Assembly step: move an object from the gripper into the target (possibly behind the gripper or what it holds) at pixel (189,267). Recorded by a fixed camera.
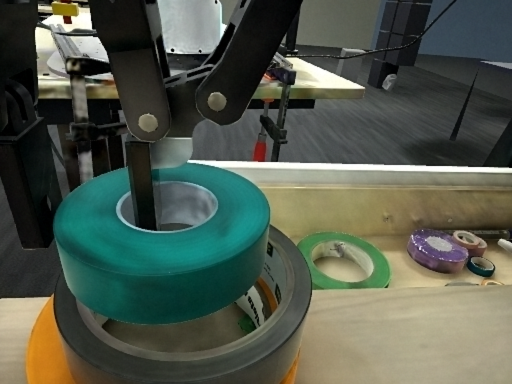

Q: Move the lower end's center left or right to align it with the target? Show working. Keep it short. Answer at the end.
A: Lower end at (171, 247), target at (189, 267)
Gap along the axis ≈ 7.8 mm
Pushed straight in, it lands at (171, 263)
Its miss has a component of 18.1 px left
Scale that way ≈ 2.61 px/mm
Offset = 18.1 / 2.61 = 6.9 mm
Final answer: right
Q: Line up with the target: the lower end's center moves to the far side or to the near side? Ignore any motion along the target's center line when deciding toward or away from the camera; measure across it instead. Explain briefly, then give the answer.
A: Lower end at (171, 247), target at (189, 267)
Gap along the axis ≈ 7.8 mm
Pushed straight in, it lands at (171, 263)
Its miss has a component of 5.2 px to the far side
Scale that way ≈ 1.7 px/mm
Offset = 5.2 / 1.7 = 3.1 mm
Final answer: near side
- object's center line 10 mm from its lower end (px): (169, 226)
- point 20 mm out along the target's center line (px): (189, 225)
